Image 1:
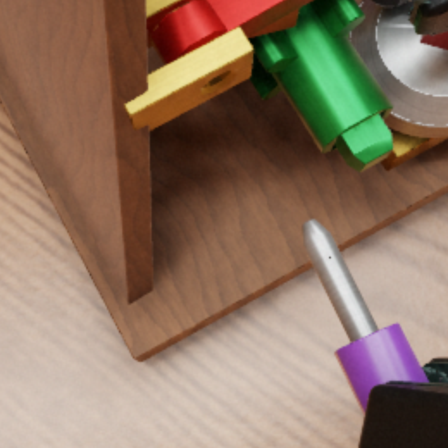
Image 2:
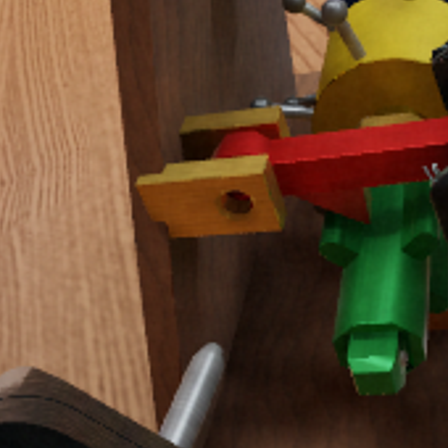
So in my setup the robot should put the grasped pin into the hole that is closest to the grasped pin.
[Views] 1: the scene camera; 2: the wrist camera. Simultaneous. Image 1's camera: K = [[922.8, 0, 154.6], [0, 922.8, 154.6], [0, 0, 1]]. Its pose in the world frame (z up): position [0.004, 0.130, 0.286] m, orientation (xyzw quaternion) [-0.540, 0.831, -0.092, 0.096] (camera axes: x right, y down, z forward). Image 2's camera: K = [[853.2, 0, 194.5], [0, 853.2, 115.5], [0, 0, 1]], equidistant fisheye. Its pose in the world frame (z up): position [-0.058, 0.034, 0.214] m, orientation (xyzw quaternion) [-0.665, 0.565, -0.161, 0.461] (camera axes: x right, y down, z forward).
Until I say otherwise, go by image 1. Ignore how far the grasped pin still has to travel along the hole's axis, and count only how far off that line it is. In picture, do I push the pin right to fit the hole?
No
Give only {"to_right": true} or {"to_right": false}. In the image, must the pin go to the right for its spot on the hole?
{"to_right": false}
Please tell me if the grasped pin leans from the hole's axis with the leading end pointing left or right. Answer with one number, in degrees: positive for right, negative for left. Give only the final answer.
+5
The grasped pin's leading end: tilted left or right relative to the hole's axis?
Right
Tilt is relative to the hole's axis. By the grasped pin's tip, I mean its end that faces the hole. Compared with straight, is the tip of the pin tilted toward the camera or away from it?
The tip is tilted 3° away from the camera.
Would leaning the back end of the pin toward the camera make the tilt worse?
Yes
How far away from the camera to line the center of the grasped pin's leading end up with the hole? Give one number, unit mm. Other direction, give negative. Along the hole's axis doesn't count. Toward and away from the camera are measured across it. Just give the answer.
-4.7
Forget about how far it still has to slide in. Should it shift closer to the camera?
Yes
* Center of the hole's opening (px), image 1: (219, 81)
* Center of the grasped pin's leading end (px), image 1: (308, 221)
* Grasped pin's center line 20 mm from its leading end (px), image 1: (353, 313)
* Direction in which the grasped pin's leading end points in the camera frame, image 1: [-0.39, -0.87, 0.30]
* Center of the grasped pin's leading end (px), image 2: (214, 347)
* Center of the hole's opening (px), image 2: (236, 205)
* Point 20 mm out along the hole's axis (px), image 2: (215, 277)
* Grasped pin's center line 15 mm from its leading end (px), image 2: (186, 413)
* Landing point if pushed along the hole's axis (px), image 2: (249, 221)
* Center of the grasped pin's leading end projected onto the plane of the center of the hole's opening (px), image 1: (225, 85)
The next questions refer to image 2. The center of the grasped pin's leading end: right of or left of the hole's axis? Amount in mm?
3.4 mm right
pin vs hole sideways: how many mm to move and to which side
3.4 mm, left
